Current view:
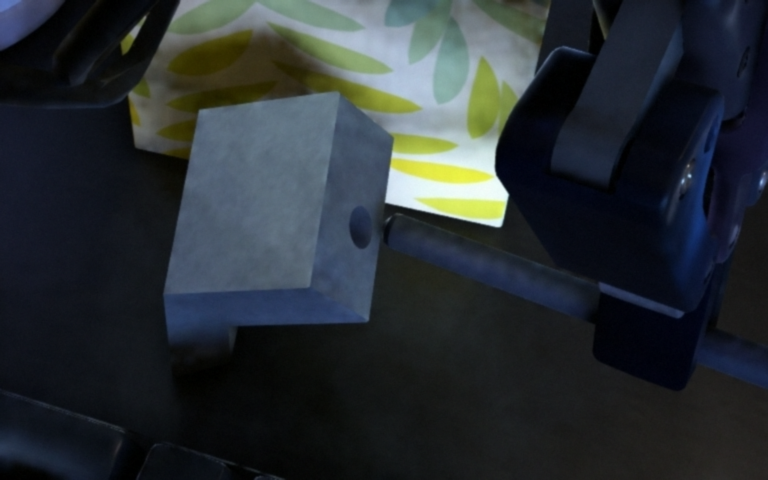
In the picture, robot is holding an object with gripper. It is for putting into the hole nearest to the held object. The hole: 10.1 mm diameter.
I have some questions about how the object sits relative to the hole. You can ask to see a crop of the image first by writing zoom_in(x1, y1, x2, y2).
zoom_in(310, 130, 470, 290)
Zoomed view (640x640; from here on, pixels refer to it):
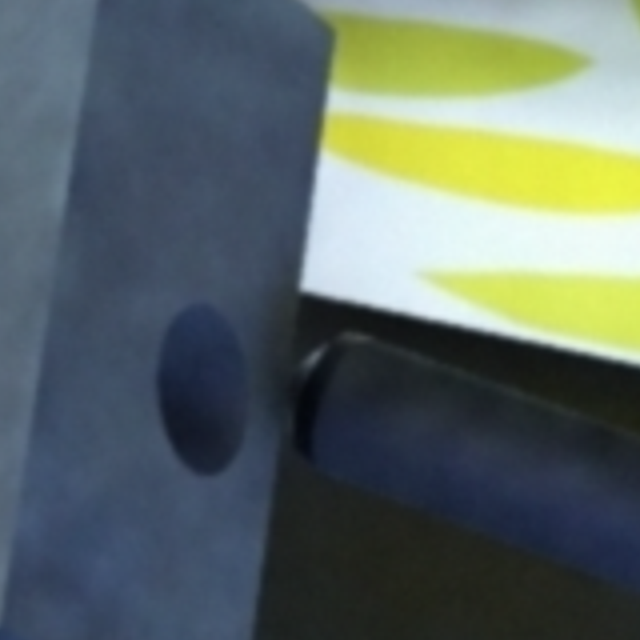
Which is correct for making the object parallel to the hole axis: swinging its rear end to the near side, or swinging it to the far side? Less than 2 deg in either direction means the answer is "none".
near side
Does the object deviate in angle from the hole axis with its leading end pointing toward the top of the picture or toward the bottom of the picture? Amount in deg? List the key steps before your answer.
Leading end at (295, 386)
10 mm back along its center line: (441, 440)
If it were straight, that would be at (441, 375)
The difference has a component of 64.4 px toward the bottom of the picture
At about 17.09 px/mm, that's 64.4 / 17.09 = 3.8 mm
Its rear end leans asin(3.8 / 10) = 22° that way, so its leading end points toward the top of the picture
So: up, 22 deg
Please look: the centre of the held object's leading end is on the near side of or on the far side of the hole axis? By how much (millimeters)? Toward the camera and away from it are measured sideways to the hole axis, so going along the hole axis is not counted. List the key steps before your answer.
Leading end at (295, 386), hole at (203, 389)
Gap along the axis ≈ 1.4 mm
Pushed straight in, it lands at (274, 387)
Its miss has a component of 70.5 px to the far side
Scale that way ≈ 8.85 px/mm
Offset = 70.5 / 8.85 = 8.0 mm
So: far side, 8.0 mm
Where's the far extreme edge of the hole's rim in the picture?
(249, 386)
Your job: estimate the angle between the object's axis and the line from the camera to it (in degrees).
66 deg
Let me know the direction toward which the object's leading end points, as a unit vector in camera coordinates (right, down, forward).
[-0.86, -0.32, 0.40]
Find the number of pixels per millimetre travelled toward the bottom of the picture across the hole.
17.2
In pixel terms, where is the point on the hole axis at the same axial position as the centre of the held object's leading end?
(224, 388)
